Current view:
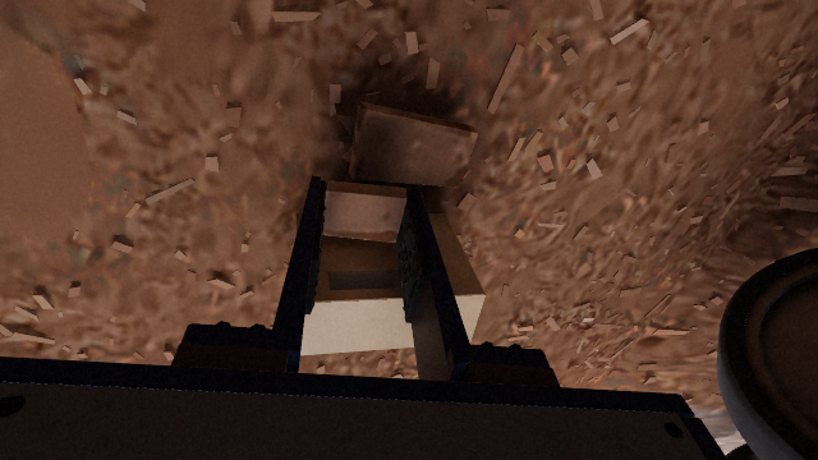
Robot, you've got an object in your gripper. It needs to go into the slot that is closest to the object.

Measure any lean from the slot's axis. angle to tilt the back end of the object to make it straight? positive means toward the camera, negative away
-2°
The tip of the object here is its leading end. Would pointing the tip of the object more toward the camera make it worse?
No
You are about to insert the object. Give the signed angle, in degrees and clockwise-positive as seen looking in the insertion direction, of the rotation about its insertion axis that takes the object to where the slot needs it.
-9°
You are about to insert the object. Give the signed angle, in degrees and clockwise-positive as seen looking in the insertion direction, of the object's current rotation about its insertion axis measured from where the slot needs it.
+9°
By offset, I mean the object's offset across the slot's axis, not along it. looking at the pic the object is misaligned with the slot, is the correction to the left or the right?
to the right
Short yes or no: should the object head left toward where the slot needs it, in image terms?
No
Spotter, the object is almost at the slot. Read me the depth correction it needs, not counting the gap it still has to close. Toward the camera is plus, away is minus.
+8 mm
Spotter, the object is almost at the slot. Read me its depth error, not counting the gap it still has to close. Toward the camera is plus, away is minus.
-8 mm
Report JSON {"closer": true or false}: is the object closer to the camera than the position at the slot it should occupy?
{"closer": false}
